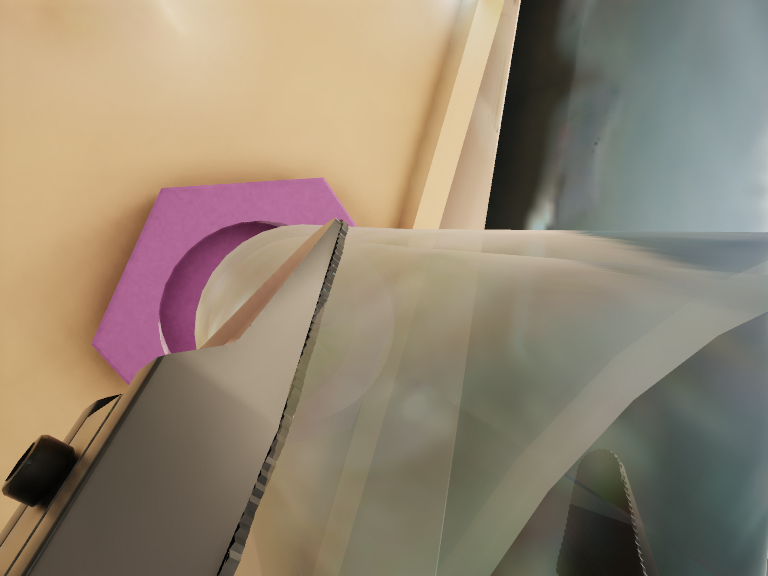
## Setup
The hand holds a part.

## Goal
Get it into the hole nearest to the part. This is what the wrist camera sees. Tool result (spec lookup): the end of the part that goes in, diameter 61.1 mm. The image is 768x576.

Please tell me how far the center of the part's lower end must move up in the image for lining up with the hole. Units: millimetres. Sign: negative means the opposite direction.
-1.0

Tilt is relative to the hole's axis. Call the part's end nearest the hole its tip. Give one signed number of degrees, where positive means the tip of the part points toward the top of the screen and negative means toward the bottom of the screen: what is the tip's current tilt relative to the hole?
3

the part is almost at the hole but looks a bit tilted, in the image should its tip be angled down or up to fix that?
its tip should be angled down.
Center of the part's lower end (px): (301, 327)
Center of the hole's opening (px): (263, 318)
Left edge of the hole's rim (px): (158, 324)
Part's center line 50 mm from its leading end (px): (358, 375)
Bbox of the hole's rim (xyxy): [158, 220, 356, 413]
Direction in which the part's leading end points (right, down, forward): [-0.37, -0.14, 0.92]
